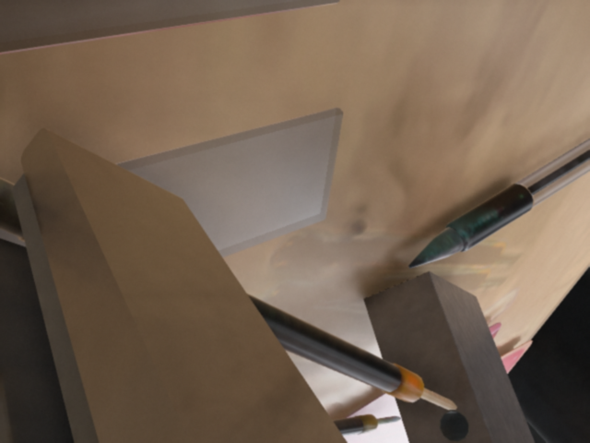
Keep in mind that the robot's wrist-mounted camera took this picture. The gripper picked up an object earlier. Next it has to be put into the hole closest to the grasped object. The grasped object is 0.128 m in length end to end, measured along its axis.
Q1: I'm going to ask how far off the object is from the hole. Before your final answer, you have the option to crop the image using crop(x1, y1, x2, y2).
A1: crop(390, 340, 490, 440)
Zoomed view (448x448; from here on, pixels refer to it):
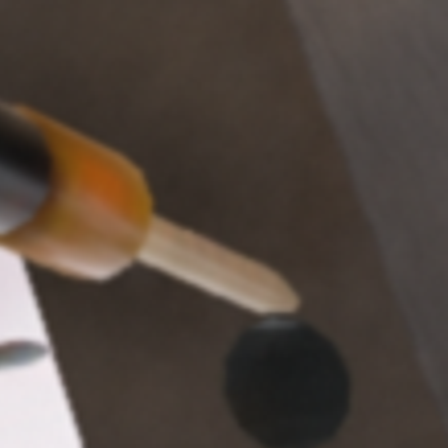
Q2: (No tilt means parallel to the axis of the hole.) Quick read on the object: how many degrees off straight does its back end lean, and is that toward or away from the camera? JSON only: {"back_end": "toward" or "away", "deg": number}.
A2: {"back_end": "away", "deg": 7}
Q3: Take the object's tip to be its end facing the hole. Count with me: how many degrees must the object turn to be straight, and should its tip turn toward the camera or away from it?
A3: 7 degrees, away from the camera.
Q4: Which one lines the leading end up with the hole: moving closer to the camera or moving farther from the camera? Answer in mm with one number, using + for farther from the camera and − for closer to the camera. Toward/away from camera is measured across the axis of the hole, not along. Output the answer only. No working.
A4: 1.6
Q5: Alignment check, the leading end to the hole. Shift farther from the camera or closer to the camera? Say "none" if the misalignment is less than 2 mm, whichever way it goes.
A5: none
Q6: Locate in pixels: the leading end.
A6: [290, 302]
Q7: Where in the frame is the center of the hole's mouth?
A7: [286, 385]
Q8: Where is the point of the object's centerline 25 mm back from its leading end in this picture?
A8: [54, 195]
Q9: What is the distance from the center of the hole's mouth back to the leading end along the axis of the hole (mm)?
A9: 2.0 mm
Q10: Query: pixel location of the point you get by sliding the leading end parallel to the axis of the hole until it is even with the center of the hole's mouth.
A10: [300, 301]
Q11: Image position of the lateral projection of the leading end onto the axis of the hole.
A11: [275, 387]
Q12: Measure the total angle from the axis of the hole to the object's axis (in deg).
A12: 15°
